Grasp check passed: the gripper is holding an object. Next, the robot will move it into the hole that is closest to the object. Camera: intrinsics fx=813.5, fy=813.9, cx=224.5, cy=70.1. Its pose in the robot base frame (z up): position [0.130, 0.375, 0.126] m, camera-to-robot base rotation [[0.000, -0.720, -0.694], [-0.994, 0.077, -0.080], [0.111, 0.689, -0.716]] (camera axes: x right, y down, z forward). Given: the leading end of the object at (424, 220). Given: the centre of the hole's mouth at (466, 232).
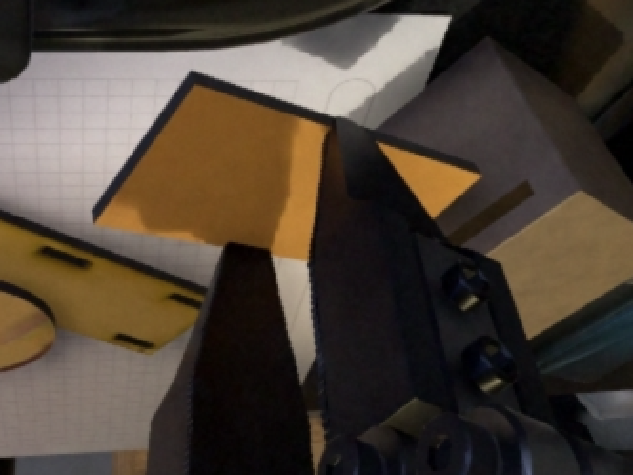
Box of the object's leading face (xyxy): [372, 162, 482, 273]
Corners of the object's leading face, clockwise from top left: (372, 260), (474, 162), (482, 175), (377, 273)
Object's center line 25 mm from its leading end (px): (324, 195)
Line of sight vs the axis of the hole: 40°
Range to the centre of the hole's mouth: 17.0 cm
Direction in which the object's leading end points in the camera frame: [0.82, 0.27, 0.51]
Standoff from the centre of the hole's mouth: 12.1 mm
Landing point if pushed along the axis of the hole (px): (463, 239)
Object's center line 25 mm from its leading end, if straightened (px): (333, 175)

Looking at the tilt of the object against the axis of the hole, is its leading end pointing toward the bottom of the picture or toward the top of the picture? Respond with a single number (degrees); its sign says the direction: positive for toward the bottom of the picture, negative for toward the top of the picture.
-9

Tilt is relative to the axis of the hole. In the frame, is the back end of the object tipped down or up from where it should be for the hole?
down

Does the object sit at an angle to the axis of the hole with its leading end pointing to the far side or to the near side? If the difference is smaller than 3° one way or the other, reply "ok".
ok

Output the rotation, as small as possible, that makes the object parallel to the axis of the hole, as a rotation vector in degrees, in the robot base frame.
[-4, 3, -7]

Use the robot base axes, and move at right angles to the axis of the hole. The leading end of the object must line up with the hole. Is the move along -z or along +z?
-z

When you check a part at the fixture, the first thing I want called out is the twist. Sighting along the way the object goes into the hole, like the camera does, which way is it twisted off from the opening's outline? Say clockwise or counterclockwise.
counterclockwise

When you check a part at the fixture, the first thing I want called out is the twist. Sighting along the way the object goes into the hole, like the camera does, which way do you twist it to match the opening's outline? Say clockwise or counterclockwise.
clockwise

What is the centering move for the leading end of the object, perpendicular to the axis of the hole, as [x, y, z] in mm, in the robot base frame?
[1.0, -0.8, -1.1]
